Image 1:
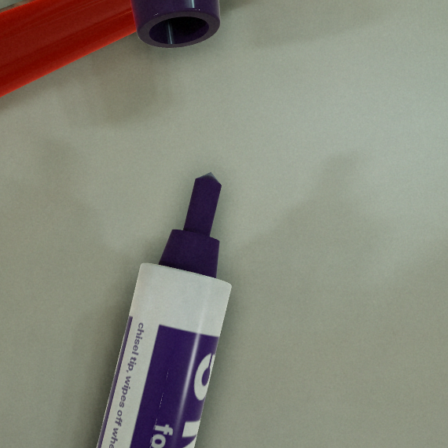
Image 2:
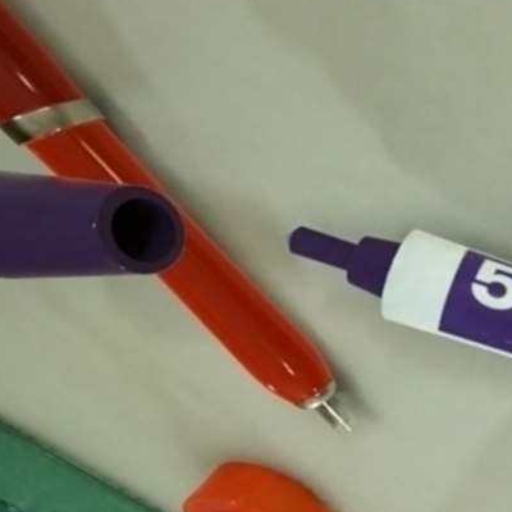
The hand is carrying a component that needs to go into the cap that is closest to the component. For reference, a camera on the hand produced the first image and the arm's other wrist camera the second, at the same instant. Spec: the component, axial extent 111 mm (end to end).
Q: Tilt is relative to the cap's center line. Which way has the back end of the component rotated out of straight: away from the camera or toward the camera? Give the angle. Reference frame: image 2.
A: Away from the camera, 11°
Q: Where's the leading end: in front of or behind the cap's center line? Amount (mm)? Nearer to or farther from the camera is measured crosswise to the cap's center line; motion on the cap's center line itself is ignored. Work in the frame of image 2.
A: in front, 3.7 mm
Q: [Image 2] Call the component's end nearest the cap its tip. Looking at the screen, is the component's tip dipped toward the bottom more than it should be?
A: No
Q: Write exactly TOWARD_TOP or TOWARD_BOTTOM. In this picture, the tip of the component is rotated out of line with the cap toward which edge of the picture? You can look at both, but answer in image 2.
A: TOWARD_TOP
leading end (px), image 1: (210, 171)
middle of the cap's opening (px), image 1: (179, 31)
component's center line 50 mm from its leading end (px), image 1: (147, 439)
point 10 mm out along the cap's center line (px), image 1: (186, 85)
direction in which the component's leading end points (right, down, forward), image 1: [0.23, -0.97, 0.01]
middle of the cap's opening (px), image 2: (145, 230)
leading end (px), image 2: (285, 235)
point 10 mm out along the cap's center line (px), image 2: (203, 233)
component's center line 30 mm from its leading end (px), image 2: (461, 293)
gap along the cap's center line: 27.0 mm
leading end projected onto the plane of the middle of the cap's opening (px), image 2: (123, 229)
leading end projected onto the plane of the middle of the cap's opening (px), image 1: (191, 22)
